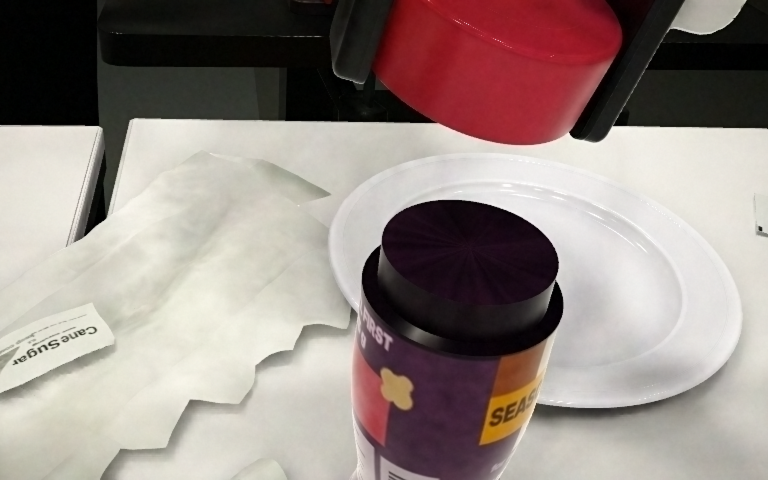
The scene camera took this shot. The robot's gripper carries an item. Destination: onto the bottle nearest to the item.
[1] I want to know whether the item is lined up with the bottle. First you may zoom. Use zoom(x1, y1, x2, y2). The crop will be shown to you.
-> zoom(220, 0, 650, 430)
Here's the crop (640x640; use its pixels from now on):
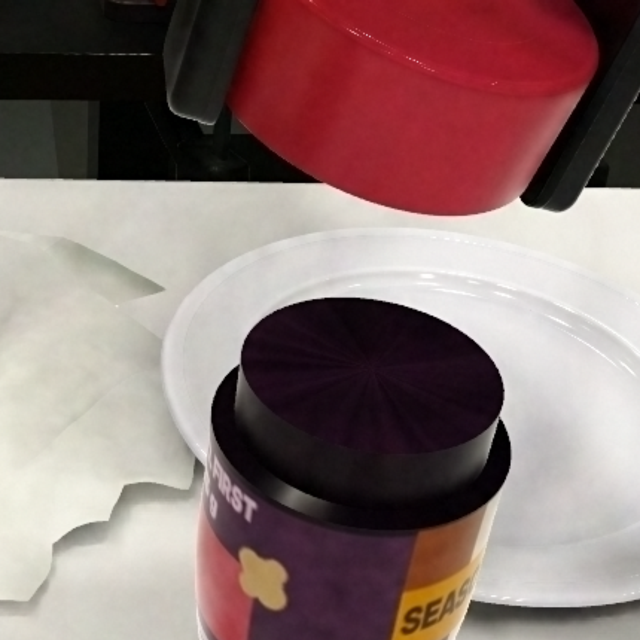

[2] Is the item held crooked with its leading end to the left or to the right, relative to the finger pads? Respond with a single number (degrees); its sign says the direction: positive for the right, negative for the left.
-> 1

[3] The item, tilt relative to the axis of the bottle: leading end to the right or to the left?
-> Left

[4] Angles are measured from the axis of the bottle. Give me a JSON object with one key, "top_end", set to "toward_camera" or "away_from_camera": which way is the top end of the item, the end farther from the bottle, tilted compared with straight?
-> {"top_end": "toward_camera"}

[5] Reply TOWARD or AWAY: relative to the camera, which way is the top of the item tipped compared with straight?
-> TOWARD

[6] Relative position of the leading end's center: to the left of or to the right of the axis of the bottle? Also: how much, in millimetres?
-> 7.3 mm left

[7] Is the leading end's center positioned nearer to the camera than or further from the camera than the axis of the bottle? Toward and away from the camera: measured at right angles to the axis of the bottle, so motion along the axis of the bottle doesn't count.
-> Further

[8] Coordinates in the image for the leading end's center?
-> [373, 103]

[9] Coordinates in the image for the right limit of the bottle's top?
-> [506, 393]

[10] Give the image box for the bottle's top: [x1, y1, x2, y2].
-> [240, 297, 505, 455]

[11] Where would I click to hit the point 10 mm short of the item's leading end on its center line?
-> [401, 42]

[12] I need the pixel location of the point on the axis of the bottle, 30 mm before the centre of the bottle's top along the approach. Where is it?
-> [406, 199]

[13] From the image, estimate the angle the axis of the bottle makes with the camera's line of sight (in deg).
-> 55

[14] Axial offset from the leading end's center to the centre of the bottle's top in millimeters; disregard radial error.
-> 41.2 mm

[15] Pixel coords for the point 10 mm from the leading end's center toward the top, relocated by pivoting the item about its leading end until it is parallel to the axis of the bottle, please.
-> [384, 34]

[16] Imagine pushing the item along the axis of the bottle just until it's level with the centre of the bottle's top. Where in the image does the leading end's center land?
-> [331, 340]
